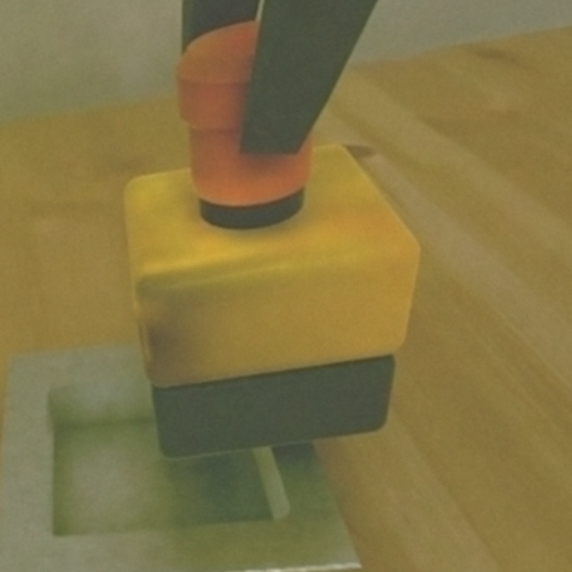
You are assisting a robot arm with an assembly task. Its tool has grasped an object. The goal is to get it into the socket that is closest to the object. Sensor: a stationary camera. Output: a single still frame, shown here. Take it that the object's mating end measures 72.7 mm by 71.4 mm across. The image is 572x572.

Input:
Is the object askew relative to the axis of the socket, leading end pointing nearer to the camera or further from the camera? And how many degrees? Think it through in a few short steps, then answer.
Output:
Leading end at [252, 384]
50 mm back along its center line: [250, 253]
If it were straight, that would be at [265, 253]
The difference has a component of 0.9 px further from the camera
At about 1.58 px/mm, that's 0.9 / 1.58 = 0.6 mm
Its back end leans asin(0.6 / 50) = 1° that way, so its leading end points nearer to the camera
Answer: nearer, 1 degree

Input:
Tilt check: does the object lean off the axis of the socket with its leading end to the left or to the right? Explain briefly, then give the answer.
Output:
Leading end at [252, 384]
50 mm back along its center line: [250, 253]
If it were straight, that would be at [265, 253]
The difference has a component of 14.9 px to the left
At about 3.39 px/mm, that's 14.9 / 3.39 = 4.4 mm
Its back end leans asin(4.4 / 50) = 5° that way, so its leading end points to the right
Answer: right

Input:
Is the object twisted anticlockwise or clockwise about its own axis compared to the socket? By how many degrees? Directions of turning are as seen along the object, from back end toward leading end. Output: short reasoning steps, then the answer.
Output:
Across its leading end, its midline runs from [154, 399] to [354, 368]
Matched to the socket, that would run from [154, 401] to [354, 367]
So it's rolled about 1° clockwise
Answer: clockwise, 1 degree

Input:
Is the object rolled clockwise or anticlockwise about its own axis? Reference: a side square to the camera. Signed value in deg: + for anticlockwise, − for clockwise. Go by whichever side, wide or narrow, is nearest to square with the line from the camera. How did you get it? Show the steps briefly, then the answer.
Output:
Across its leading end, its midline runs from [154, 399] to [354, 368]
Square to the camera, that would run from [154, 390] to [358, 378]
So it's rolled about 9° anticlockwise
Answer: 9

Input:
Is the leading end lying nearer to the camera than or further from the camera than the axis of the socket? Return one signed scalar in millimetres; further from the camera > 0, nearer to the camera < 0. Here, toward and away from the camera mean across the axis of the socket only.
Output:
25.5

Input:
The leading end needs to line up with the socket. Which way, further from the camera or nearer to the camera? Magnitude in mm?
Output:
nearer, 25.5 mm

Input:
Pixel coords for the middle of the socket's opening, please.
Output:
[153, 444]

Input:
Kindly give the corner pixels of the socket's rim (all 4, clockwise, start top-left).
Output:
[47, 387], [244, 366], [293, 517], [43, 538]

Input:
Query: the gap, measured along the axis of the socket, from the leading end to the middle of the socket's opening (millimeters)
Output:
6.4 mm

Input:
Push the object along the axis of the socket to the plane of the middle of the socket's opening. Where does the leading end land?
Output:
[250, 398]
